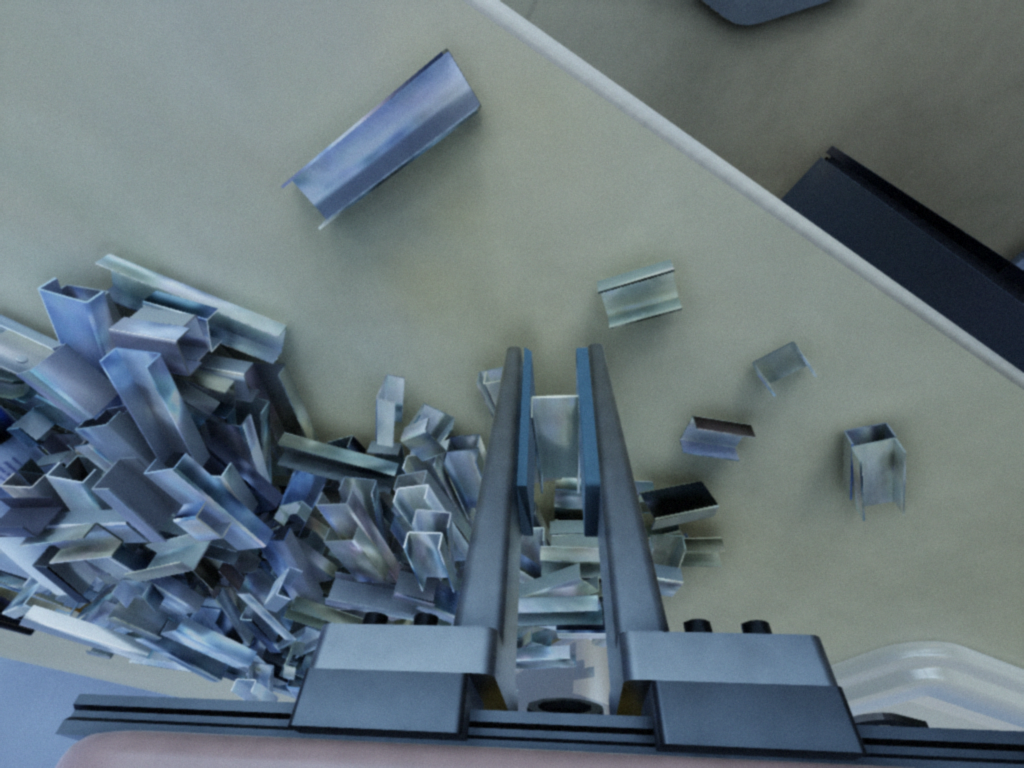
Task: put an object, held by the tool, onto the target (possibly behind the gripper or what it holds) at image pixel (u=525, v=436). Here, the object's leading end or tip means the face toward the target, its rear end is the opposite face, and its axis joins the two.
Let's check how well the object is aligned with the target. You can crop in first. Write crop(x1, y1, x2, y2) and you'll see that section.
crop(400, 280, 700, 580)
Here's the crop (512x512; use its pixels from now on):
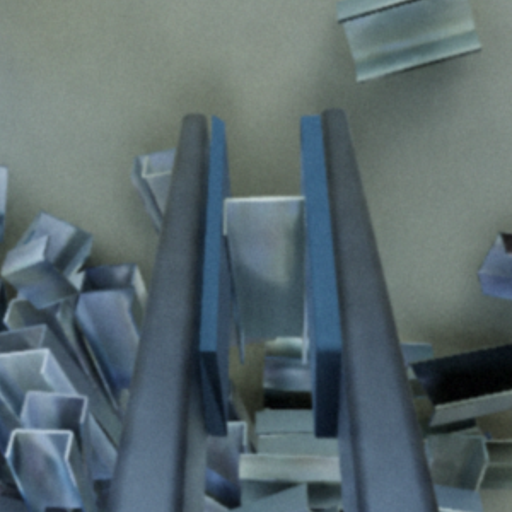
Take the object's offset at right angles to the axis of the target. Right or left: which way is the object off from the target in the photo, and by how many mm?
Right, 10.0 mm
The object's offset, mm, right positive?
10.0 mm
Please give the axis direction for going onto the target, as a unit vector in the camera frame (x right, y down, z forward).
[0.08, -0.65, 0.75]
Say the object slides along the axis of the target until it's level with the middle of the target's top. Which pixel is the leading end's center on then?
[269, 230]
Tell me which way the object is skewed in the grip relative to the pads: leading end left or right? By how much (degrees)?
0°
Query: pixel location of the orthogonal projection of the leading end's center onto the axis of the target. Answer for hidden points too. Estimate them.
[210, 311]
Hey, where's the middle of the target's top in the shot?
[214, 266]
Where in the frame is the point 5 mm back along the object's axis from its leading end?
[270, 302]
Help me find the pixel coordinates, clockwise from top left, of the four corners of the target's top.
[139, 178], [209, 164], [277, 341], [217, 348]
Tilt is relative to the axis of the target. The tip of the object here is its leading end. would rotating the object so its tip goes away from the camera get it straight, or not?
yes
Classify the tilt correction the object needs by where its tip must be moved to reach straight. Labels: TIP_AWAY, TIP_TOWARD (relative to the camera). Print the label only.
TIP_AWAY
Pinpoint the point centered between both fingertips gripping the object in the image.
[265, 165]
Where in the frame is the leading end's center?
[269, 276]
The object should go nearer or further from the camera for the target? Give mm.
Further, 10.3 mm.
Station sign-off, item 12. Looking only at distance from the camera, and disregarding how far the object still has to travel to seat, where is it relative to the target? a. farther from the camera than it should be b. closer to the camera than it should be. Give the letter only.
b
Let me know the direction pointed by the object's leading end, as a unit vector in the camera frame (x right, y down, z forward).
[0.03, -0.83, 0.56]
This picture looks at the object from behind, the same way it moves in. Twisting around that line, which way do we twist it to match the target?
Counterclockwise.
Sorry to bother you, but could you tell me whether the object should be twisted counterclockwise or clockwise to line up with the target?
Counterclockwise
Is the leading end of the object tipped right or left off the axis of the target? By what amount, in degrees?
3° left
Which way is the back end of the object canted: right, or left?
It's canted right.
